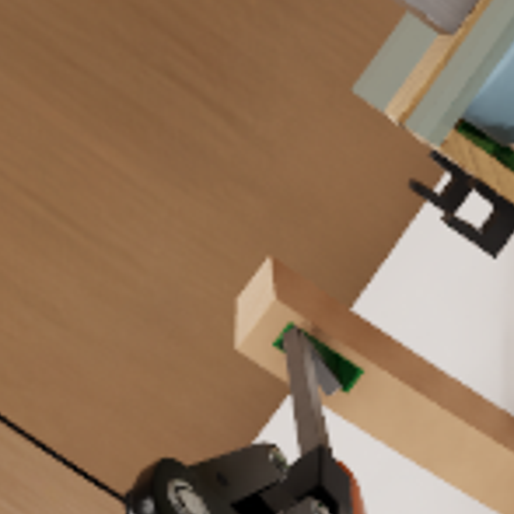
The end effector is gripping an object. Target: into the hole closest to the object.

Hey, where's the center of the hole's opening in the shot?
(318, 358)

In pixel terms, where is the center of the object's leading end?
(311, 358)

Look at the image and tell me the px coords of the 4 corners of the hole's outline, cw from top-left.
(292, 324), (360, 369), (344, 390), (276, 346)

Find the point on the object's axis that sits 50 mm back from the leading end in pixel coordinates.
(325, 422)

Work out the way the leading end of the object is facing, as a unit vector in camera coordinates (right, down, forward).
[-0.04, 0.01, 1.00]

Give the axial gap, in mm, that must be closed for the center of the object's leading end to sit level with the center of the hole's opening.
Can't tell exactly at this size: probably 0 to 19 mm. A closer look would help.

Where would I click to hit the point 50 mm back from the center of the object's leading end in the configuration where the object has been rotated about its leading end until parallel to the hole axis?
(325, 426)

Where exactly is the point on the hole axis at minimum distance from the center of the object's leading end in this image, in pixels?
(319, 360)

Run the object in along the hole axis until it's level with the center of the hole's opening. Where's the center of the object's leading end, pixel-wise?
(310, 355)

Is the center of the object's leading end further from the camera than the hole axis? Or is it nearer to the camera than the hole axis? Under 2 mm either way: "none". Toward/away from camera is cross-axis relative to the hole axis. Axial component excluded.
none

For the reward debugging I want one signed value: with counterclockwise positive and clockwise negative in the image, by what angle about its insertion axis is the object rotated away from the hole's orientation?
-18.2°

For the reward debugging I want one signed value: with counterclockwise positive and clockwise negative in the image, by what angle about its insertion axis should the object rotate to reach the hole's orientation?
18.2°

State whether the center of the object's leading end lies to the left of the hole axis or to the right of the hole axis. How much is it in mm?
left, 1.9 mm

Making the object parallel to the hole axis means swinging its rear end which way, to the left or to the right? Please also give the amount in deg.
left, 0.4 degrees
